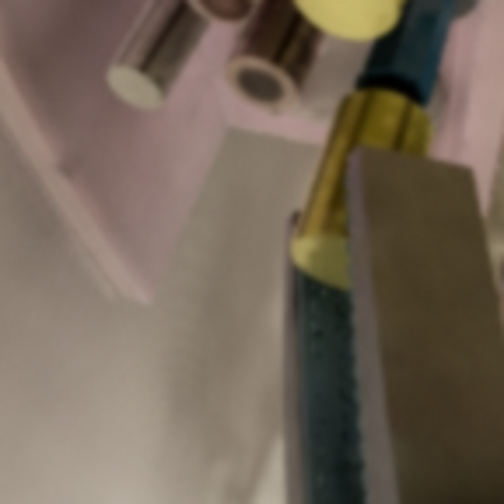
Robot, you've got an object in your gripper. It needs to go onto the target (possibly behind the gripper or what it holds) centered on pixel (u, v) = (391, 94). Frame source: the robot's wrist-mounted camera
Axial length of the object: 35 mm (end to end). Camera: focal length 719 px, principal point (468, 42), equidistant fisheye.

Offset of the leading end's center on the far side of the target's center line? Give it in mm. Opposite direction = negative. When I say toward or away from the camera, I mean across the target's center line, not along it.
+5.3
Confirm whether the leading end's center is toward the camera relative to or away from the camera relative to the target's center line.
away
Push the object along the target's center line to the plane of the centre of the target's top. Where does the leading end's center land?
(388, 109)
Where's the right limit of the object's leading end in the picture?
(432, 137)
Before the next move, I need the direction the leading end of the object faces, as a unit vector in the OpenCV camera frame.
[0.13, -0.66, 0.73]
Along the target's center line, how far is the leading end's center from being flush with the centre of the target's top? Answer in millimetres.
3.7 mm
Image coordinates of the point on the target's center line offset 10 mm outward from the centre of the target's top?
(380, 131)
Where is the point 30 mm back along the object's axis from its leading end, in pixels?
(350, 243)
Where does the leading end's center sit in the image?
(384, 122)
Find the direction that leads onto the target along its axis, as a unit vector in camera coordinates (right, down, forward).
[0.16, -0.70, 0.70]
